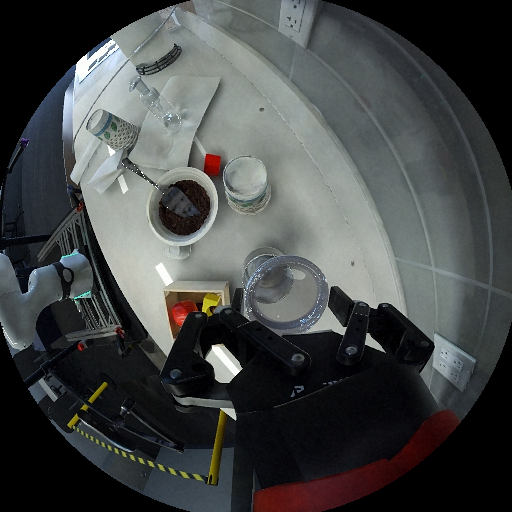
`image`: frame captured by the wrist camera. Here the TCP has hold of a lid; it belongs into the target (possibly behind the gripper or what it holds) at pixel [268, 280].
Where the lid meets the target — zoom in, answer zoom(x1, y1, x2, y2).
zoom(210, 200, 350, 340)
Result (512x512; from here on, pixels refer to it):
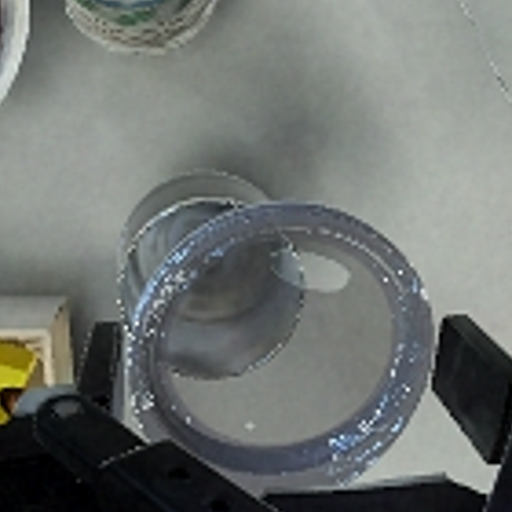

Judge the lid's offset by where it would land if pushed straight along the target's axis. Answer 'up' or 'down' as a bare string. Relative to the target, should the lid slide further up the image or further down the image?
down

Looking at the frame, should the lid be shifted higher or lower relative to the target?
Lower

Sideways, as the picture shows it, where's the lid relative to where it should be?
Too far right

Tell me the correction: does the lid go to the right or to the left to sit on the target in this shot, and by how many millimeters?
To the left, 10.2 millimeters
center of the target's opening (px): (212, 293)
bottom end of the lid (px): (276, 337)
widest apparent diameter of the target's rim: 180 px
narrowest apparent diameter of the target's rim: 171 px
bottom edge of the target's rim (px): (211, 377)
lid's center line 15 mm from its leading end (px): (286, 363)
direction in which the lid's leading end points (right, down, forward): [-0.02, -0.25, 0.97]

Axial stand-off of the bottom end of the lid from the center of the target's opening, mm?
Hard to tell from this far: roughly 98 to 127 mm. A closer look would settle it.
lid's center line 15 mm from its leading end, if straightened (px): (285, 358)
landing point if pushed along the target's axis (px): (237, 251)
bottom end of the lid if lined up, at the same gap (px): (235, 400)
